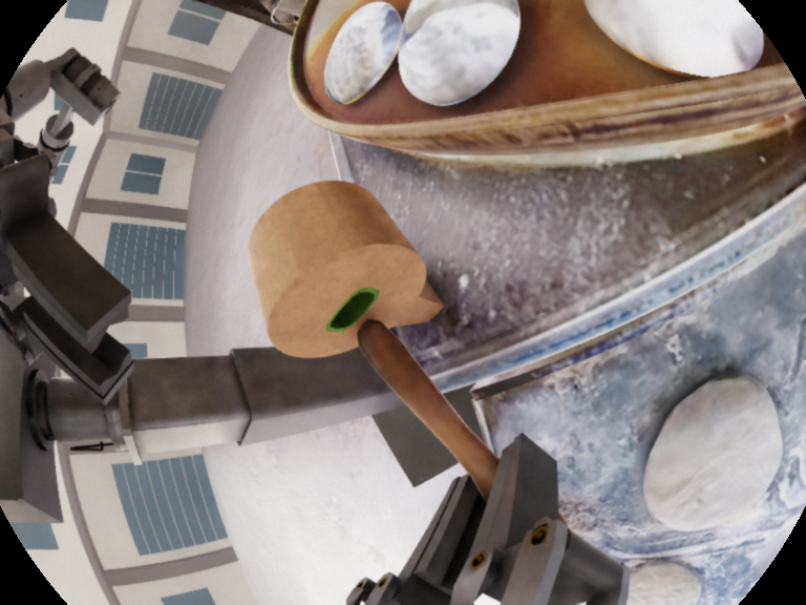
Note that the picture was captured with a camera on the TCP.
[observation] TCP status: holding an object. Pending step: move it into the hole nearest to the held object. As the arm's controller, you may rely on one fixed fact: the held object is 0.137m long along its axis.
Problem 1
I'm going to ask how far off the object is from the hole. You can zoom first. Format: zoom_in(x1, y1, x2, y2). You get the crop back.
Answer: zoom_in(270, 250, 490, 470)
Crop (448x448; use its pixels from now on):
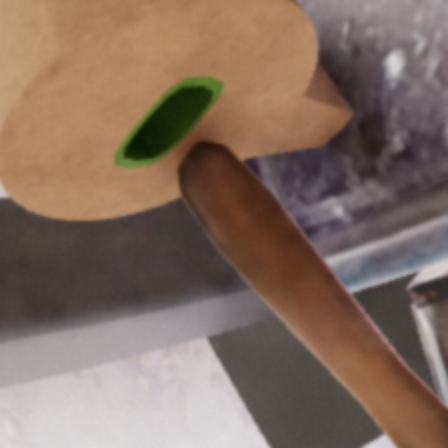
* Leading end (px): (189, 153)
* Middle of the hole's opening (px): (167, 124)
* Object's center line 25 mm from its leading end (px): (252, 231)
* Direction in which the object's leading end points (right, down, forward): [-0.63, -0.68, 0.38]
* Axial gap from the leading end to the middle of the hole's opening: 1.1 mm
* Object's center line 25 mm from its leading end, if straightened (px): (235, 240)
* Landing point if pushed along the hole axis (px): (187, 149)

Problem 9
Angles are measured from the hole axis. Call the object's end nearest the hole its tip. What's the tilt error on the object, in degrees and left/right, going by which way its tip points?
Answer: 10° left

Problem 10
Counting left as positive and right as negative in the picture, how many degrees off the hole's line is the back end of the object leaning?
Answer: -10°

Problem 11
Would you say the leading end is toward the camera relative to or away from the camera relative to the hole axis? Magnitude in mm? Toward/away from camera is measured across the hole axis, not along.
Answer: 14.8 mm away

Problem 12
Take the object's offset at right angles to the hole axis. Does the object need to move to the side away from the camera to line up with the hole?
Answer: No

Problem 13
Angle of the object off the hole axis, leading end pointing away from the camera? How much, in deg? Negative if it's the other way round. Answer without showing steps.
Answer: -3

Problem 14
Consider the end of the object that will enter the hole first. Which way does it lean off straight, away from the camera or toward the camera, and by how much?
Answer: Toward the camera, 3°
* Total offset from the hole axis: 14.8 mm
